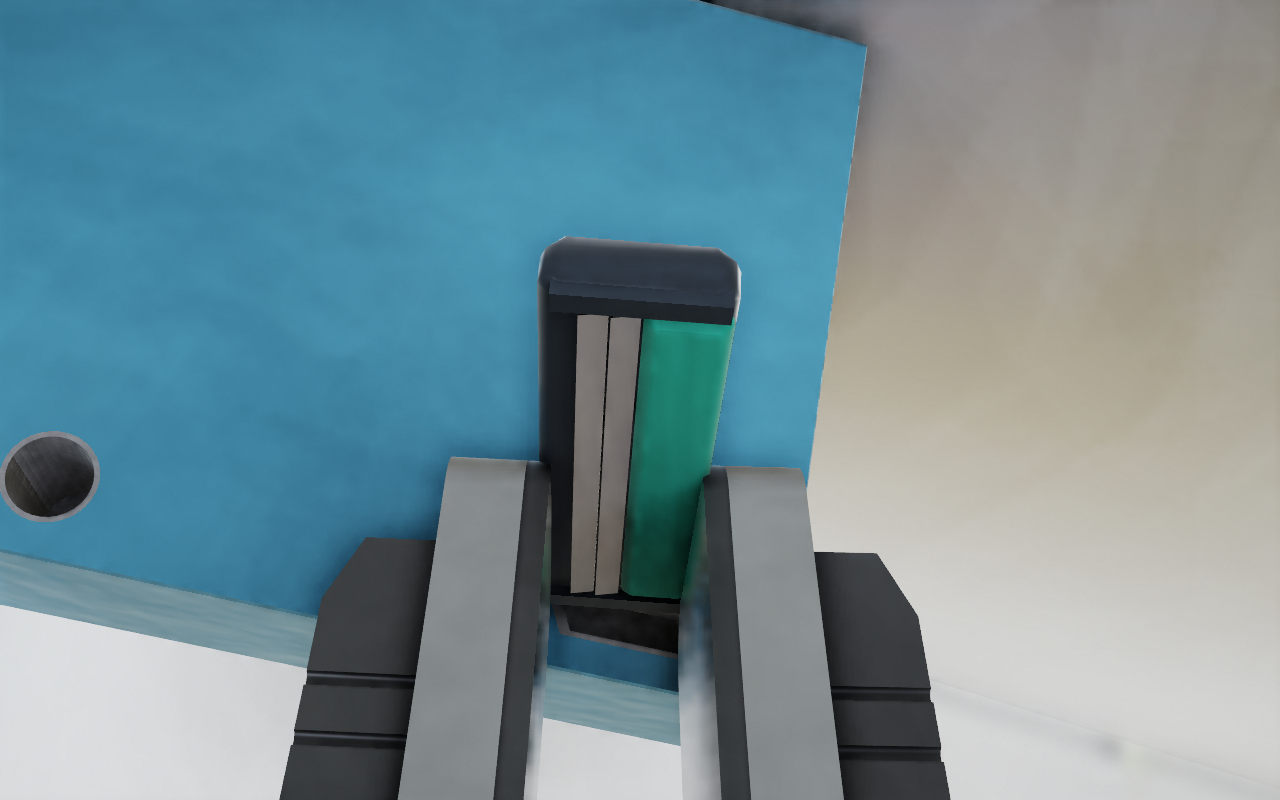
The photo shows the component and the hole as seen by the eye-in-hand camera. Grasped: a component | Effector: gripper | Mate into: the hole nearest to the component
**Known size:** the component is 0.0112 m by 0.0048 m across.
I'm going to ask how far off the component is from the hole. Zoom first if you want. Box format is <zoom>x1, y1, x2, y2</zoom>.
<zoom>360, 190, 900, 730</zoom>
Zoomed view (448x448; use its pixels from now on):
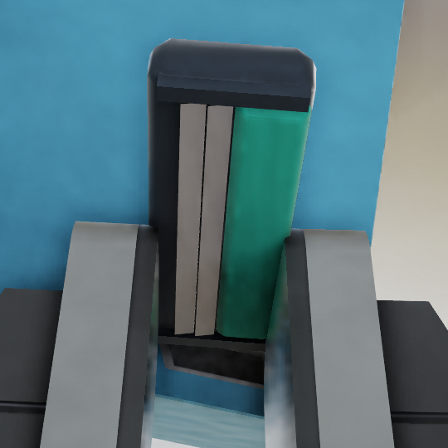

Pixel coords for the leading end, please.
(211, 325)

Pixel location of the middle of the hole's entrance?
(236, 345)

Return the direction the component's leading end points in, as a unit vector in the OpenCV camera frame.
[-0.05, 0.55, 0.83]

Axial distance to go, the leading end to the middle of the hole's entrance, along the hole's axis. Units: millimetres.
5 mm

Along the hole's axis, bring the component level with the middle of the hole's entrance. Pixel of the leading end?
(203, 338)

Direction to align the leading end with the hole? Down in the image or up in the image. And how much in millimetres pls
Down, 1 mm

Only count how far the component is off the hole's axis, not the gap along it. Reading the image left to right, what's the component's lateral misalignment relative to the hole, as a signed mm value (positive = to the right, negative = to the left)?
-3 mm

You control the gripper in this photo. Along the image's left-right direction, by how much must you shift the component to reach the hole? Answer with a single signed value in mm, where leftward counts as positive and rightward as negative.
-3 mm

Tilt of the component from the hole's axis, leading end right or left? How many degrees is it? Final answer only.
Right, 7 deg

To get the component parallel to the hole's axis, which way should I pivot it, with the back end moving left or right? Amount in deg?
Right, 7 deg

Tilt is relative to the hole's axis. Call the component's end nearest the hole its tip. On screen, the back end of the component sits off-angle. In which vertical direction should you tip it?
Down

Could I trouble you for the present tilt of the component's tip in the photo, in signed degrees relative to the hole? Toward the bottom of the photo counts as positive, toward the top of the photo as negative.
+13°

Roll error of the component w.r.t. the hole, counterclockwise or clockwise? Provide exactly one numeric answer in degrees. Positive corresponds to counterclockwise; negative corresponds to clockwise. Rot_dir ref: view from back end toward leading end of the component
5

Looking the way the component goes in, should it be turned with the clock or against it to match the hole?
With it

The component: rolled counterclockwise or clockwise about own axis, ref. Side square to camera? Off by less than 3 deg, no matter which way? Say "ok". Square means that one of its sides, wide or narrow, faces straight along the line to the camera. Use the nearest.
ok

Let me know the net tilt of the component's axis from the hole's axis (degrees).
15 deg
